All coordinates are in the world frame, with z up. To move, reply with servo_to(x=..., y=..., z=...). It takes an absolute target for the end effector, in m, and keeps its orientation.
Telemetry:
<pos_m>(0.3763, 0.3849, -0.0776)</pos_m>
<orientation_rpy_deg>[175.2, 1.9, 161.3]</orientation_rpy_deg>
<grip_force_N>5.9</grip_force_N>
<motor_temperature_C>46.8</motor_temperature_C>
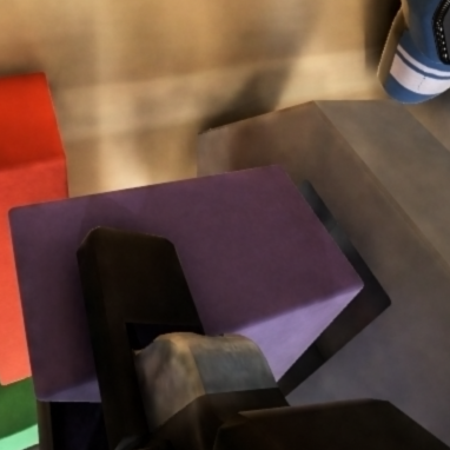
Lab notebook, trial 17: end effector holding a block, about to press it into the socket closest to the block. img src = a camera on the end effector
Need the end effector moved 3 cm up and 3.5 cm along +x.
servo_to(x=0.4113, y=0.3849, z=-0.0476)
